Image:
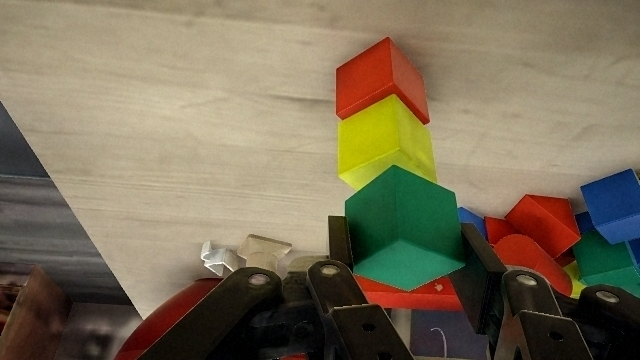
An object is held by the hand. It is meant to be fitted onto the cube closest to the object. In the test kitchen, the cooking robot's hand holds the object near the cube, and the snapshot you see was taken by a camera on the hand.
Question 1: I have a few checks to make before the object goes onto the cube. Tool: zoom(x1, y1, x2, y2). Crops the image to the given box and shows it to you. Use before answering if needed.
zoom(200, 40, 460, 300)
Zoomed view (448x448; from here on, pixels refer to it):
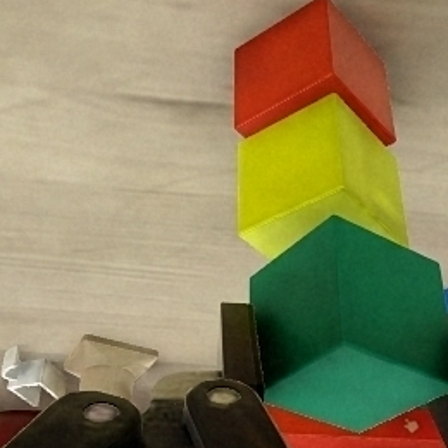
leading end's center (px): (342, 269)
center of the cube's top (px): (324, 243)
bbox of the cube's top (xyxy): [235, 186, 412, 291]
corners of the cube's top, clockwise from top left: (235, 235), (343, 186), (412, 252), (308, 291)
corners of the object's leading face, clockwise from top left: (247, 276), (333, 211), (441, 261), (349, 317)
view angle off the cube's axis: 55°
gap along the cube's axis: 11.5 mm
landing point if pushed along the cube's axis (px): (338, 226)
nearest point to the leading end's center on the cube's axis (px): (327, 285)
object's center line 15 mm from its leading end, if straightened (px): (347, 330)

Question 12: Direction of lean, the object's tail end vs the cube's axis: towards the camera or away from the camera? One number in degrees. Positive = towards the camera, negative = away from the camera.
0

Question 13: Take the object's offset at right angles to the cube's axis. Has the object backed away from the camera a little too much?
No

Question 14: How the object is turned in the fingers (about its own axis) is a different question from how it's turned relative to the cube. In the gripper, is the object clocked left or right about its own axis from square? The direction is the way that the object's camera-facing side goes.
right

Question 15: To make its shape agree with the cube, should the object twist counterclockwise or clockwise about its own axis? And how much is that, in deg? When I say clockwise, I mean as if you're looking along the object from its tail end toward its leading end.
17° clockwise

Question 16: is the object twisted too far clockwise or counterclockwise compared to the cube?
counterclockwise

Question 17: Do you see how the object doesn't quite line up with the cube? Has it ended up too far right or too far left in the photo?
It's ended up too far right.

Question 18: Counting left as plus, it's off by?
-3.5 mm
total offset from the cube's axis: 7.2 mm
